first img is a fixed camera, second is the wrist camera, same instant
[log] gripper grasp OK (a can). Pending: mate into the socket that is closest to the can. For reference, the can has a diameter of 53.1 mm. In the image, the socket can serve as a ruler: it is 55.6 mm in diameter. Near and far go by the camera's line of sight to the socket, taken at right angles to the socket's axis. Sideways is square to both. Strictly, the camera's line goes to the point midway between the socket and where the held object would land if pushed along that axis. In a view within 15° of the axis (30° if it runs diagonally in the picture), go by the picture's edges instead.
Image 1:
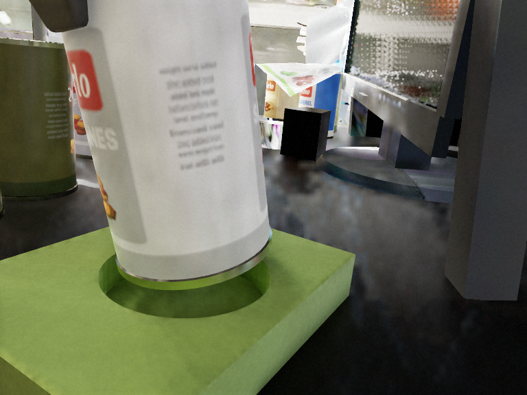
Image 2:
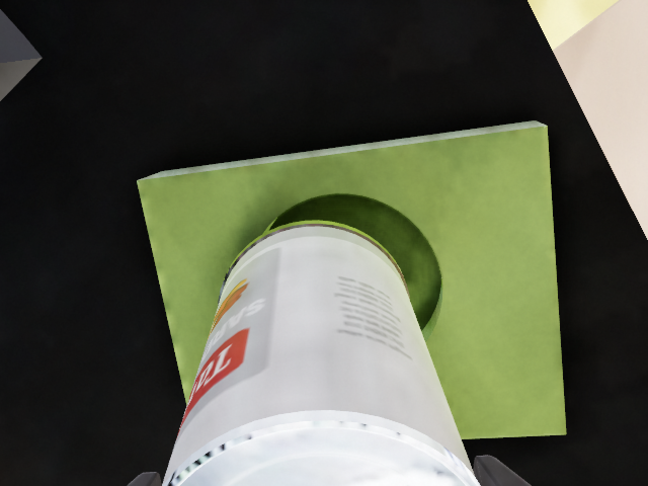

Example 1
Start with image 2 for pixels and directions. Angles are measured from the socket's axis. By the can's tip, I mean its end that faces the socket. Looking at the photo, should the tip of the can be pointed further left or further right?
It should be pointed further right.

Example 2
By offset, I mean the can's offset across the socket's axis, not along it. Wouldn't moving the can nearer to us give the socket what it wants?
Yes

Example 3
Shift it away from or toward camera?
Toward

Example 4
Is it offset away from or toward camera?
Away

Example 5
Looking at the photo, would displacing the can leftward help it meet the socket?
No
